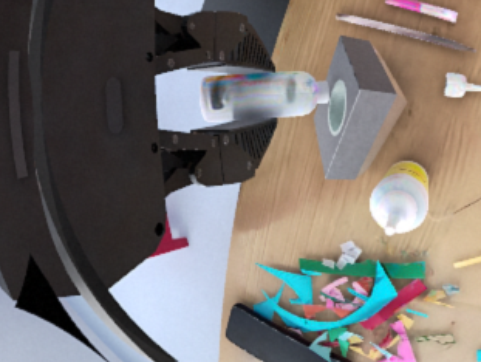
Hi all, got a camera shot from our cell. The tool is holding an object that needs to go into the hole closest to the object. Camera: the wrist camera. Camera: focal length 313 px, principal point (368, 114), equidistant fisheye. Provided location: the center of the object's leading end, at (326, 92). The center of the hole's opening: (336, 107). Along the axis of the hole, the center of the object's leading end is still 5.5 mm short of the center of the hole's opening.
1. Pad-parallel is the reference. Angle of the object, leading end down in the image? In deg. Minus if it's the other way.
-0.3
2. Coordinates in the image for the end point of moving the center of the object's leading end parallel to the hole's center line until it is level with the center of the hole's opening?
(334, 92)
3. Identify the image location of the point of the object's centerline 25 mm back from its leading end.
(291, 93)
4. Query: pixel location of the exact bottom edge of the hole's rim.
(334, 131)
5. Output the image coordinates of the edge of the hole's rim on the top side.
(339, 84)
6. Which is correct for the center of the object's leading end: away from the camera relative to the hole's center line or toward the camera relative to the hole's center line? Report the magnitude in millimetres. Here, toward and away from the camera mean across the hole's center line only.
Unclear from this view: somewhere between 2 mm toward and 12 mm away. A closer look or another angle would help.
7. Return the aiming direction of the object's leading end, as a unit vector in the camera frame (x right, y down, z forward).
[0.94, -0.07, 0.34]
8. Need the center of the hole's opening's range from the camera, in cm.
21.3 cm
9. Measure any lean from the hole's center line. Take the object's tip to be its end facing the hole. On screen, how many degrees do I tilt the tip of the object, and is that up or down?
9.4°, down
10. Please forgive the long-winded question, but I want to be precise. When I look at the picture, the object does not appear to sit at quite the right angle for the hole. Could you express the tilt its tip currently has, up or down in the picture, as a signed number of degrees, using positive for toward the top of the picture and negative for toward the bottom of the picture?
+9.4°
